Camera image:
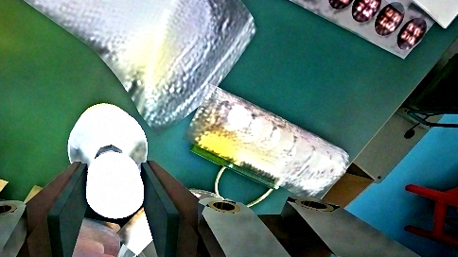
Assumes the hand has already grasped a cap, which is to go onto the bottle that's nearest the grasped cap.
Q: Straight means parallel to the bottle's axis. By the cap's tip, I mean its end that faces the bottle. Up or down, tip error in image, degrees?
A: Up 12.4°
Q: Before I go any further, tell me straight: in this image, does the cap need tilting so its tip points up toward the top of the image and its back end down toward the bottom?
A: No
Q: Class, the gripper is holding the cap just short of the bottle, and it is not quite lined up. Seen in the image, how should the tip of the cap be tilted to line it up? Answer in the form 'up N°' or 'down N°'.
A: down 12.4°
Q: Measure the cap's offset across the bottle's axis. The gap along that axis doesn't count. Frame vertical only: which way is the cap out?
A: Toward the top
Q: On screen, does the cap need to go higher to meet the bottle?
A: No
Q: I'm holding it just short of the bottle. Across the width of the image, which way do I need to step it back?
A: To the left.
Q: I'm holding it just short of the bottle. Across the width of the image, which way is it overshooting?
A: To the right.
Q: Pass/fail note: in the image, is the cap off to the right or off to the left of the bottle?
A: Off to the right
